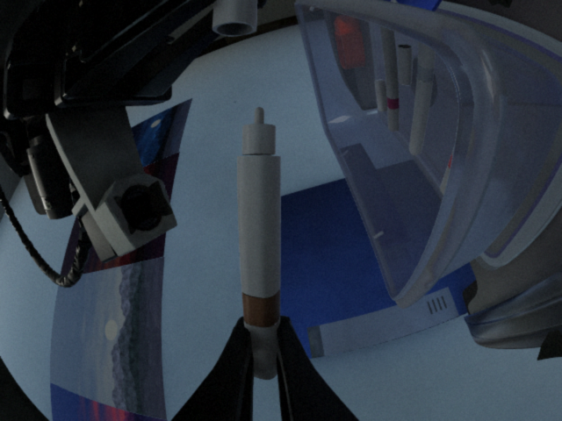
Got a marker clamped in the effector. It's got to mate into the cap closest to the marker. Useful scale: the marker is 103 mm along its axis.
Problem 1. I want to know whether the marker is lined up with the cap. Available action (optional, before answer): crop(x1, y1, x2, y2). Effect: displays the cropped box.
crop(110, 0, 380, 270)
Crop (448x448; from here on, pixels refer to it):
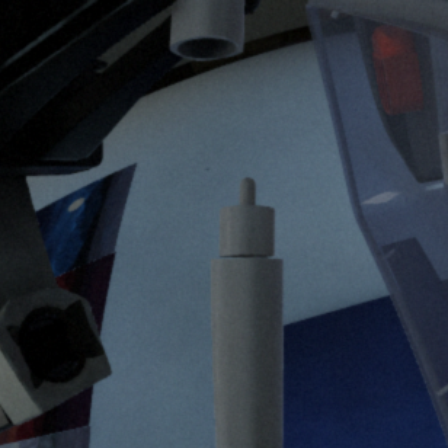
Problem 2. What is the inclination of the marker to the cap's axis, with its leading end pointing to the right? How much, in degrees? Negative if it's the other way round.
1
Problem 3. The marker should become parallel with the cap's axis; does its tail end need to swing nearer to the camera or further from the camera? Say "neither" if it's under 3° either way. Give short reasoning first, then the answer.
If it were straight, the marker would be seen about 86° from end-on
It's seen about 76° from end-on
Its tail end leans 86 - 76 = 10° nearer to the camera, so its leading end points further from the camera
Final answer: further
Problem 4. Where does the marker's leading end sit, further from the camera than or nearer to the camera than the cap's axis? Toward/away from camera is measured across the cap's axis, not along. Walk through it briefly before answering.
Leading end at (247, 177), cap at (206, 48)
Gap along the axis ≈ 25.7 mm
Pushed straight in, it lands at (249, 51)
Its miss has a component of 2.8 px further from the camera
Scale that way ≈ 1.81 px/mm
Offset = 2.8 / 1.81 = 1.5 mm
Final answer: further
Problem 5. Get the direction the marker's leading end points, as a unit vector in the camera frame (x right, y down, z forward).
[0.00, -0.98, -0.18]
